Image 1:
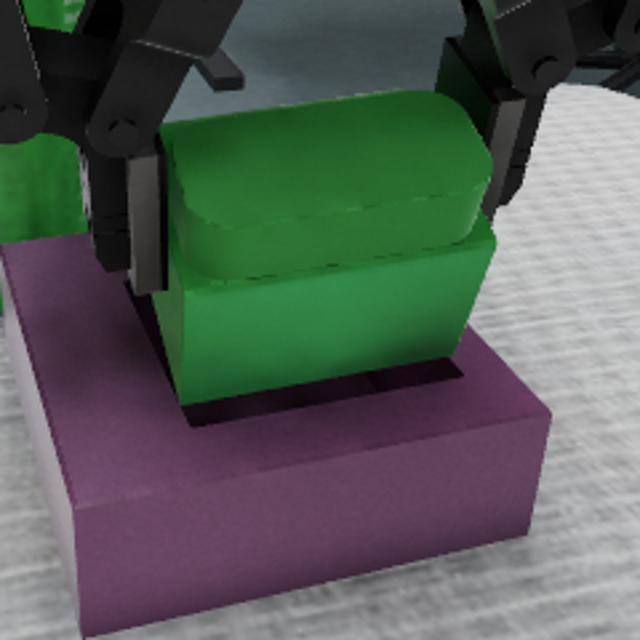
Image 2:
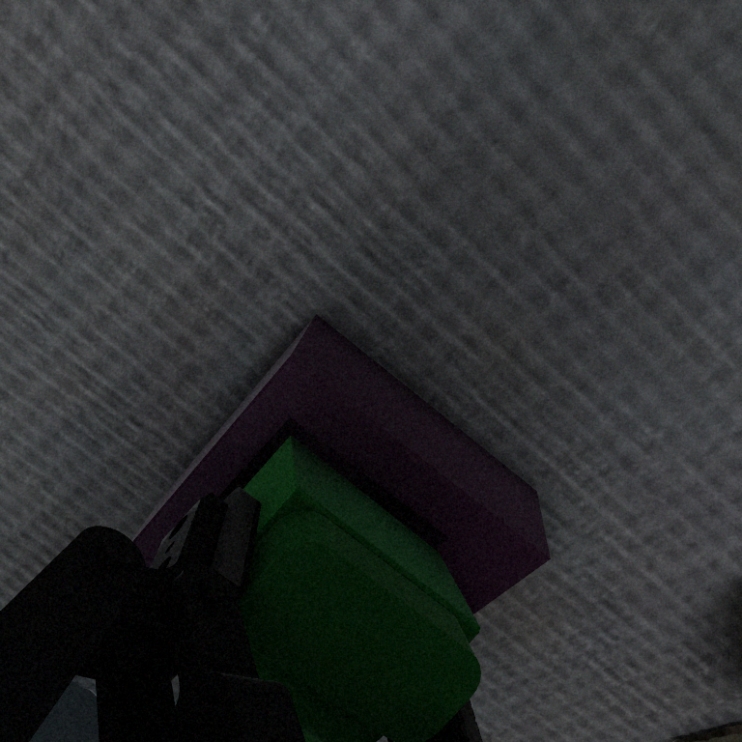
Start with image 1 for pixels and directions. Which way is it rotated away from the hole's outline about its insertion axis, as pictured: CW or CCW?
CW
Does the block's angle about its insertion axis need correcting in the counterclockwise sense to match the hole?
Yes.
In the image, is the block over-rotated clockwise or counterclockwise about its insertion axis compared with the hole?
clockwise
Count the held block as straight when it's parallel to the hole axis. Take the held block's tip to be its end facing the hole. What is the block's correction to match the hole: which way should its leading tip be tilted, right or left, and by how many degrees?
Right, 4 degrees
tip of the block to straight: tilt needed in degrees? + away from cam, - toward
-21°
